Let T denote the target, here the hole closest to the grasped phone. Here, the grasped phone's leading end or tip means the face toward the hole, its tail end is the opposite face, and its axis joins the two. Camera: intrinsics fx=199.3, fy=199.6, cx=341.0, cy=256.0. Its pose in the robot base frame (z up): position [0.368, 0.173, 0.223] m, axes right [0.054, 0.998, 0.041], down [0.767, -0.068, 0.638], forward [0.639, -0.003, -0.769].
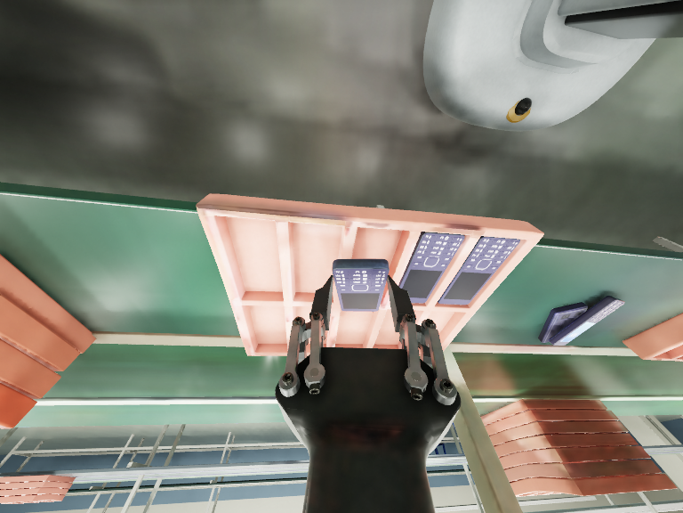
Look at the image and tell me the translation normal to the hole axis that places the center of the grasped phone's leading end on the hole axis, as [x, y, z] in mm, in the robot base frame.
[2.9, 18.1, 0.0]
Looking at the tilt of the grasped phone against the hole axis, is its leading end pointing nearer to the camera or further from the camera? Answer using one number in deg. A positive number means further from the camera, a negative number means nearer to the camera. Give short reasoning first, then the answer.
If it were straight, the grasped phone would be seen about 48° from end-on
It's seen about 66° from end-on
Its tail end leans 66 - 48 = 18° further from the camera, so its leading end points nearer to the camera
So: -18
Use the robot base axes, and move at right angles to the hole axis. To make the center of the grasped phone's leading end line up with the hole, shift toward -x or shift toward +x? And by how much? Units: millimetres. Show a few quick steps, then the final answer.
Move to the right ≈ 17.5 mm, along [-0.15, 0.99, 0.00]
Move further from the camera ≈ 5.6 mm, along [0.99, 0.15, 0.00]
x: 17.5 × -0.15 + 5.6 × 0.99 = 2.9 mm
So: +x, 2.9 mm
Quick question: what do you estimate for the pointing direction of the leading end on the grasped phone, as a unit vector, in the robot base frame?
[-0.31, 0.09, -0.95]
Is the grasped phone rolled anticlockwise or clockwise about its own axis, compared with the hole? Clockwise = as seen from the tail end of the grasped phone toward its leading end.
Anticlockwise
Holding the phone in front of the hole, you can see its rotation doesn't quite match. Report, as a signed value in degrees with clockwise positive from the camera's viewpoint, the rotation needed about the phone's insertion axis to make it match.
+11 degrees
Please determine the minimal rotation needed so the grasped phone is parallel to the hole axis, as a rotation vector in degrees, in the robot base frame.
[-5, -18, 0]
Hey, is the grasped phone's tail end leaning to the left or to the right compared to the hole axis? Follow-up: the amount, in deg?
Left, 8 degrees
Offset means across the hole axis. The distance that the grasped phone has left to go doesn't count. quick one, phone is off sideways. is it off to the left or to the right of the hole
to the left
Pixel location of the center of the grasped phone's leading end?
(359,285)
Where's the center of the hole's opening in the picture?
(371,272)
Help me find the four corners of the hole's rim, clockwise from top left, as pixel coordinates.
(356,225), (411,230), (381,305), (341,303)
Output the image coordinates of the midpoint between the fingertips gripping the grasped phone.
(360,277)
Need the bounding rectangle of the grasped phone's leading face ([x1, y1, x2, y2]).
[334, 257, 386, 302]
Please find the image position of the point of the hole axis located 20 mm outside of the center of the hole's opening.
(373,283)
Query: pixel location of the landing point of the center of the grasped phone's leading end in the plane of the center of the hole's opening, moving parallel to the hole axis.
(357,272)
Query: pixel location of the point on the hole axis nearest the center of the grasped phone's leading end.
(374,285)
